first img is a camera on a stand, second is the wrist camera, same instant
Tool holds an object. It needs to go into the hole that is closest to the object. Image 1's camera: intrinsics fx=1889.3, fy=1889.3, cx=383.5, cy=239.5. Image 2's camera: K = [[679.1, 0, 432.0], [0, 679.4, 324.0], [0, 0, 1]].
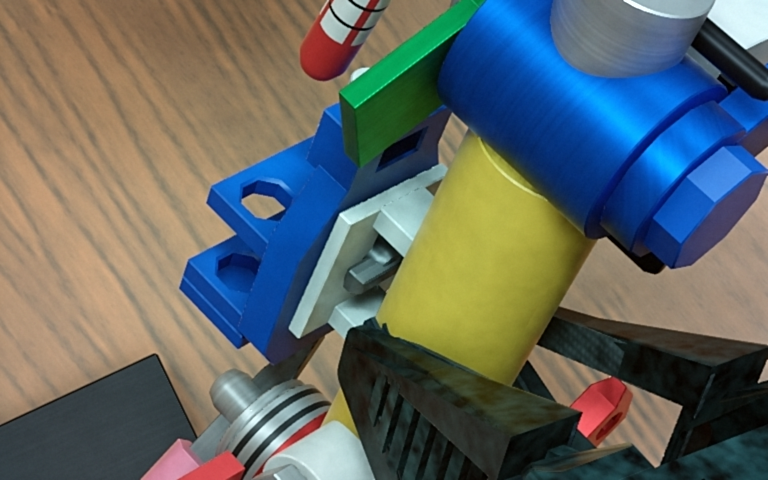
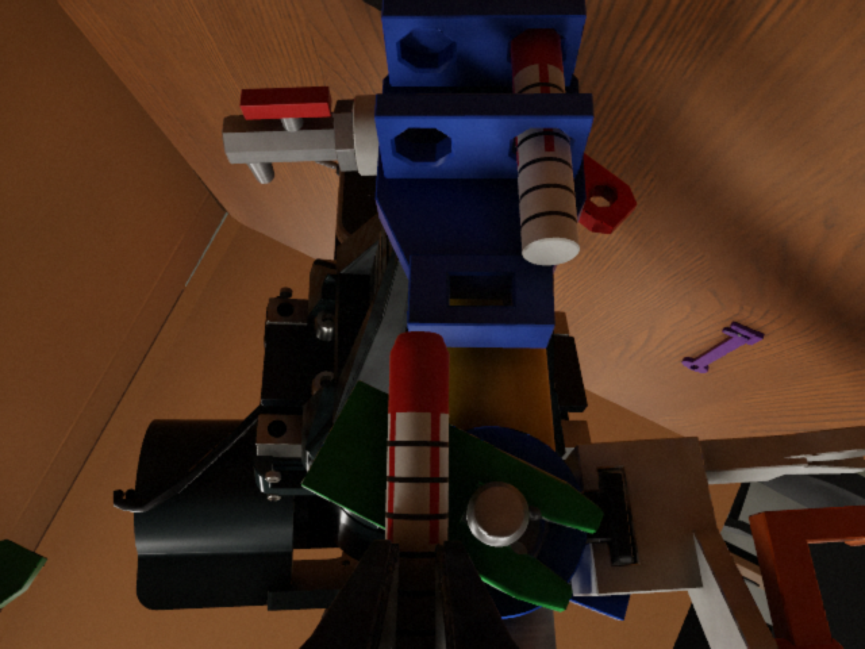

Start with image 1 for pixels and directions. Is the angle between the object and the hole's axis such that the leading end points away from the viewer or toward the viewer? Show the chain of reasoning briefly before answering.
Leading end at (317, 66)
10 mm back along its center line: (339, 31)
If it were straight, that would be at (333, 23)
The difference has a component of 4.0 px toward the viewer
At about 3.72 px/mm, that's 4.0 / 3.72 = 1.1 mm
Its back end leans asin(1.1 / 10) = 6° that way, so its leading end points away from the viewer
So: Away
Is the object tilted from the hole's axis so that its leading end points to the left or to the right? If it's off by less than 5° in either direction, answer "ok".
Left
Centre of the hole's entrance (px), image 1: (268, 198)
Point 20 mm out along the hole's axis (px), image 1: (296, 123)
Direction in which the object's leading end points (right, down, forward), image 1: [-0.40, 0.52, 0.75]
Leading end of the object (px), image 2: (420, 334)
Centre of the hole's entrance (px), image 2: (423, 147)
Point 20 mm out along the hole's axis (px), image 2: (421, 252)
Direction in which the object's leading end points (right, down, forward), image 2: [0.01, -0.98, 0.19]
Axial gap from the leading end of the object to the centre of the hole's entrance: 34.1 mm
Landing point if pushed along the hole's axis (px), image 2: (423, 147)
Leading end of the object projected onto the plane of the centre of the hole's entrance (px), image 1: (268, 198)
